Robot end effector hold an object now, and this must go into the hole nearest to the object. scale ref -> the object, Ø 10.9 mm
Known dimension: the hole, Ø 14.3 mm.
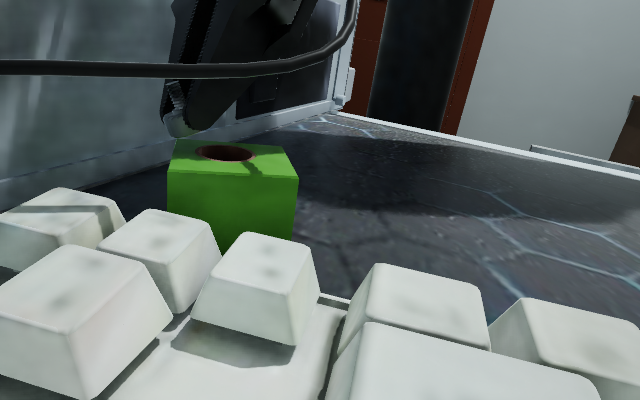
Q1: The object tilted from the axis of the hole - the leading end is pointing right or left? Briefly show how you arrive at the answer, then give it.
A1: Leading end at x=190, y=130
10 mm back along its center line: x=176, y=93
If it were straight, that would be at x=191, y=92
The difference has a component of 15.4 px left
At about 4.14 px/mm, that's 15.4 / 4.14 = 3.7 mm
Its tail end leans asin(3.7 / 10) = 22° that way, so its leading end points right
=> right
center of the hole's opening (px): x=225, y=152
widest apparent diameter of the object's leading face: 42 px
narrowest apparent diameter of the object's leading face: 10 px
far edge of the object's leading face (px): x=191, y=124
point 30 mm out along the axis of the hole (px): x=232, y=36
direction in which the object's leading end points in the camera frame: [0.22, 0.85, 0.47]
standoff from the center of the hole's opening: 5.3 mm
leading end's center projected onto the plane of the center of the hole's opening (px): x=190, y=149
